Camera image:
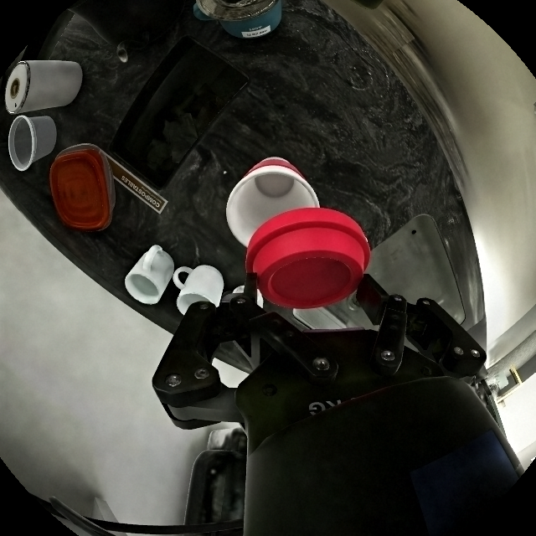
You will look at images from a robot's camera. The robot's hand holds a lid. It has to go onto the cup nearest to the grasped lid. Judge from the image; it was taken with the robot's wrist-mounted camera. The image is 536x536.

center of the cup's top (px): (273, 216)
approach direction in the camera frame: [0.04, -0.59, 0.81]
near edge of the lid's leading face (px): (306, 206)

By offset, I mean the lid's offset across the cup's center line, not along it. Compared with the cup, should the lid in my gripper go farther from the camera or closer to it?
It should go closer to the camera.

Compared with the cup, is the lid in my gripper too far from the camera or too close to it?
It's too far from the camera.
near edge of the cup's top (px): (266, 169)
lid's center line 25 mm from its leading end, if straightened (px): (310, 273)

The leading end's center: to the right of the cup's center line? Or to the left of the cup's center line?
right

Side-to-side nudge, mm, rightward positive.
-26 mm
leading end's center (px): (307, 254)
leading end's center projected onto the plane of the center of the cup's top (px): (301, 227)
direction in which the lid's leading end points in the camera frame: [0.00, -0.80, 0.60]
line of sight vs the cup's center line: 23 deg

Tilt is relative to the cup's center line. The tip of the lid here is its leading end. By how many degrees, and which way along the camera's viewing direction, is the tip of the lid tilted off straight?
17° toward the camera
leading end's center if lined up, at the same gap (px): (272, 240)
